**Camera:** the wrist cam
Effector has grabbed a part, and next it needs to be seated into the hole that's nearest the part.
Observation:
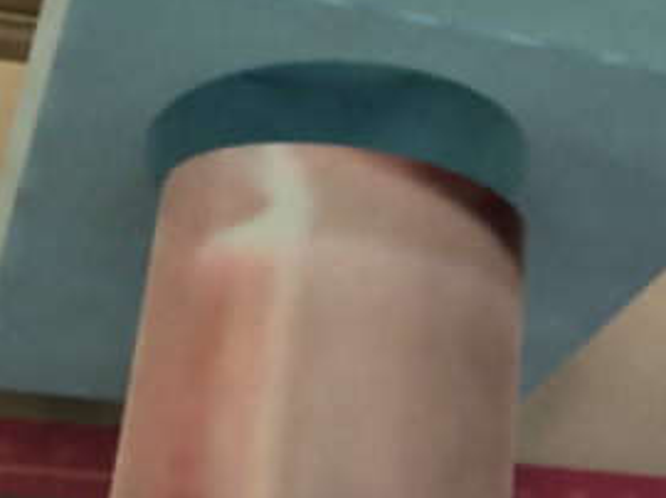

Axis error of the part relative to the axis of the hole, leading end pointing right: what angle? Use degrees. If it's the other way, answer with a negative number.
7
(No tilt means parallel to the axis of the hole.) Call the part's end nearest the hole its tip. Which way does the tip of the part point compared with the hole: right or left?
Right
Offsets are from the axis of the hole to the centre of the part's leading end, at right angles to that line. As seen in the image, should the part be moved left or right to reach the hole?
Left
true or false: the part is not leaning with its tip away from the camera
true
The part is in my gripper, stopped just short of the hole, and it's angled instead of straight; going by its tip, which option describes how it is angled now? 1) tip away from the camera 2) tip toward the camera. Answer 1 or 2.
2
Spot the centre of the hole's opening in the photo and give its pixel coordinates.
(339, 163)
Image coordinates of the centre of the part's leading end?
(346, 215)
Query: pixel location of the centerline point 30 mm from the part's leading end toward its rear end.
(320, 460)
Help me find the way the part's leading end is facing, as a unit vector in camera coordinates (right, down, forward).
[0.07, -0.90, 0.43]
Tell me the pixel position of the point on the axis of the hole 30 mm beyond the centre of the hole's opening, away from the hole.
(344, 386)
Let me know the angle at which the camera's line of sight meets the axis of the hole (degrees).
57°
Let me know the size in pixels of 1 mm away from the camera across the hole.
4.4
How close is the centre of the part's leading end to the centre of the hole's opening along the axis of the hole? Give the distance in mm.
7.8 mm
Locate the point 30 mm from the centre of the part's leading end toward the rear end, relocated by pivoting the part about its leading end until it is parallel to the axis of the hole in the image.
(353, 450)
